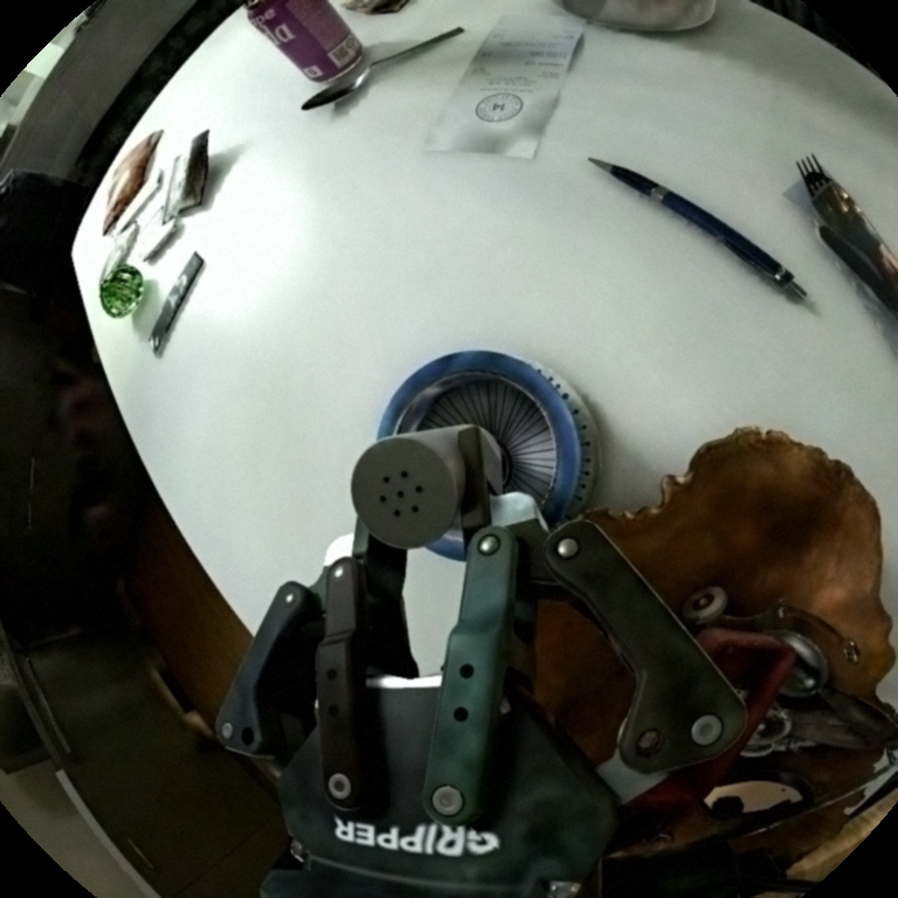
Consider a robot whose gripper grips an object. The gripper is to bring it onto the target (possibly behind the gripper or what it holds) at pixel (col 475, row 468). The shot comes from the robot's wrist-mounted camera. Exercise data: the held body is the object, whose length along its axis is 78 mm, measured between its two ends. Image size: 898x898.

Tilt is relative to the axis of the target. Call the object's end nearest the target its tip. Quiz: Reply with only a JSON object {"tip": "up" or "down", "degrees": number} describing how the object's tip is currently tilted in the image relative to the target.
{"tip": "up", "degrees": 6.2}
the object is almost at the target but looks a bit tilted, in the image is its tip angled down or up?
its tip is angled up.
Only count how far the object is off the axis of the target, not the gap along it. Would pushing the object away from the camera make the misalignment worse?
Yes
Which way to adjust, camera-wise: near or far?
Near.
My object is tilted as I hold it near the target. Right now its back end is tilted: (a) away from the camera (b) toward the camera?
b
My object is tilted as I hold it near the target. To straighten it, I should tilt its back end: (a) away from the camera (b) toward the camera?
a
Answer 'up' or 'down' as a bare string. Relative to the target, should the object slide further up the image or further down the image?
down
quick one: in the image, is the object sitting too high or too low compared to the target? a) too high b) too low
a
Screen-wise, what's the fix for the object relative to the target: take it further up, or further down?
Take it further down on the screen.
